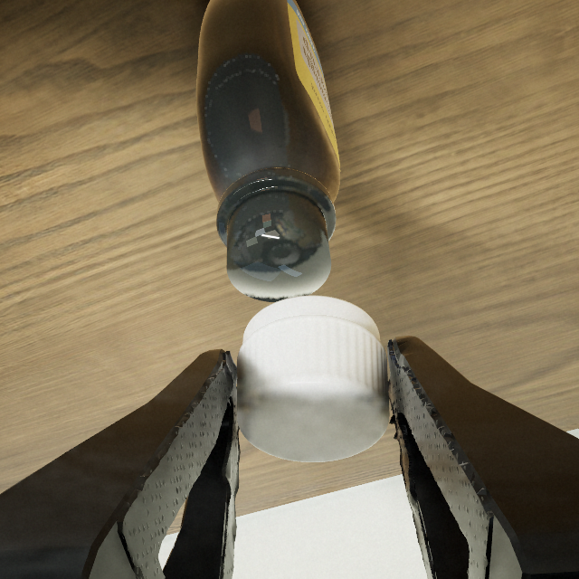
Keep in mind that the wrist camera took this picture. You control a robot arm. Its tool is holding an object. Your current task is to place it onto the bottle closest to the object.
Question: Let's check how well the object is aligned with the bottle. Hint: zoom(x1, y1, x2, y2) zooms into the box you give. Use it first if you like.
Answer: zoom(120, 130, 480, 490)
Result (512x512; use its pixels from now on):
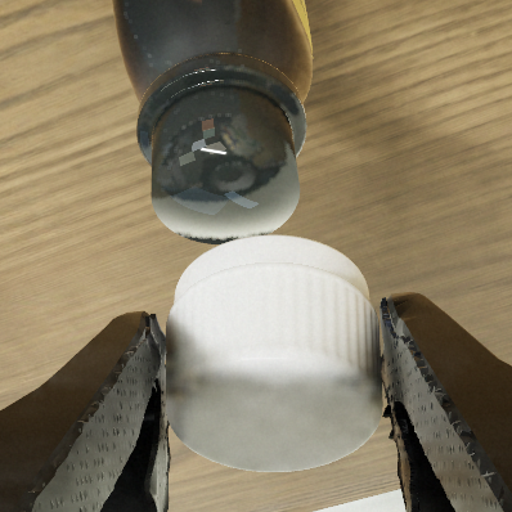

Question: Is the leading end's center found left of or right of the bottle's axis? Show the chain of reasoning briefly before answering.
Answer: Leading end at (271, 299), bottle at (225, 196)
Gap along the axis ≈ 19.6 mm
Pushed straight on, it lands at (262, 204)
Its miss has a component of 35.7 px right
Scale that way ≈ 6.15 px/mm
Offset = 35.7 / 6.15 = 5.8 mm
Answer: right

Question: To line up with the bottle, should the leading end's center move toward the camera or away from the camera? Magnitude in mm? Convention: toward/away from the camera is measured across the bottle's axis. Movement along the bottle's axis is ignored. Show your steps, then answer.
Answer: Leading end at (271, 299), bottle at (225, 196)
Gap along the axis ≈ 19.6 mm
Pushed straight on, it lands at (262, 204)
Its miss has a component of 11.4 px away from the camera
Scale that way ≈ 4.27 px/mm
Offset = 11.4 / 4.27 = 2.7 mm
Answer: toward, 2.7 mm

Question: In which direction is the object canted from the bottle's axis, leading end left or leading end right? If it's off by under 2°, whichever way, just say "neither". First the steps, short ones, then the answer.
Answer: Leading end at (271, 299)
20 mm back along its center line: (273, 414)
If it were straight, that would be at (283, 415)
The difference has a component of 9.0 px left
At about 7.41 px/mm, that's 9.0 / 7.41 = 1.2 mm
Its rear end leans asin(1.2 / 20) = 3° that way, so its leading end points right
Answer: right

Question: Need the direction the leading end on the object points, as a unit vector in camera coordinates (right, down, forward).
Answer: [0.01, -0.72, 0.69]

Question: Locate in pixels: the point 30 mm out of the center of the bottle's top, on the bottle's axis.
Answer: (235, 349)

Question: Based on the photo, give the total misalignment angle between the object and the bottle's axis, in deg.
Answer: 4°
